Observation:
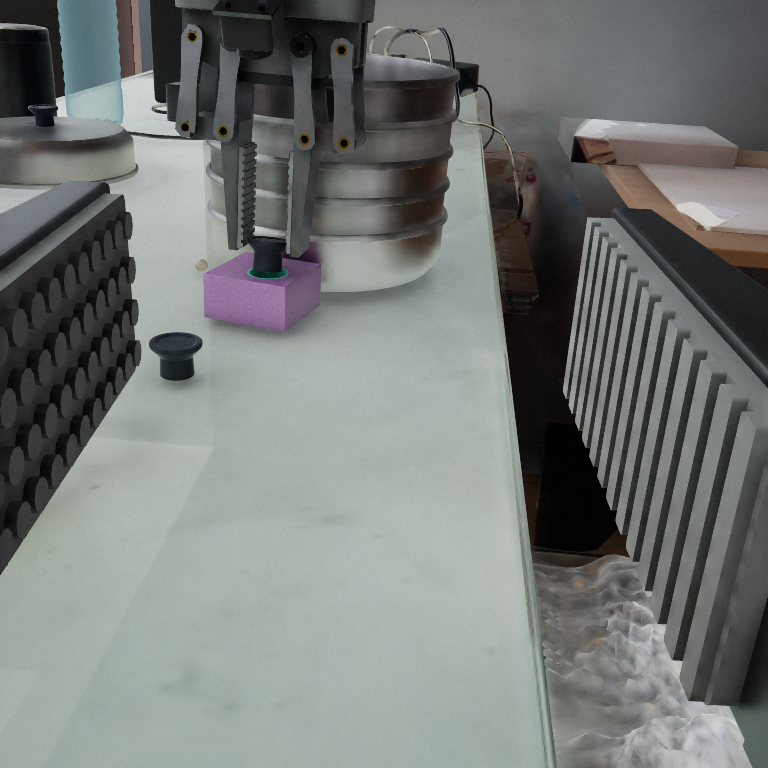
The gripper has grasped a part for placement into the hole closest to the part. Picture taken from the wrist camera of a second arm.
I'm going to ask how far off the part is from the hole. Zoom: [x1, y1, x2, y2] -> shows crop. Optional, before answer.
[210, 200, 310, 300]
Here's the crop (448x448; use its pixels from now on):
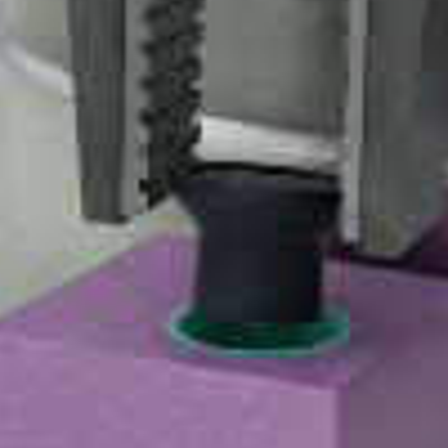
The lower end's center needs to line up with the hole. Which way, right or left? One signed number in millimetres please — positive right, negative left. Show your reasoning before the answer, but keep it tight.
Lower end at [256, 314], hole at [260, 325]
Gap along the axis ≈ 2.0 mm
Pushed straight in, it lands at [256, 329]
Its miss has a component of 3.9 px left
Scale that way ≈ 8.18 px/mm
Offset = 3.9 / 8.18 = 0.5 mm
Answer: 0.5
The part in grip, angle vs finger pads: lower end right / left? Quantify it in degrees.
0 degrees
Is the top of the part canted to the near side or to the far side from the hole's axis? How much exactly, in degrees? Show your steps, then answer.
Lower end at [256, 314]
10 mm back along its center line: [261, 232]
If it were straight, that would be at [256, 235]
The difference has a component of 3.4 px to the far side
At about 2.34 px/mm, that's 3.4 / 2.34 = 1.5 mm
Its top leans asin(1.5 / 10) = 9° that way, so its lower end points to the near side
Answer: far side, 9 degrees
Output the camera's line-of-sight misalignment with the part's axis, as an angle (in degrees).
81 degrees
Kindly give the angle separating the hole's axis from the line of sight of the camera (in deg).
72 degrees
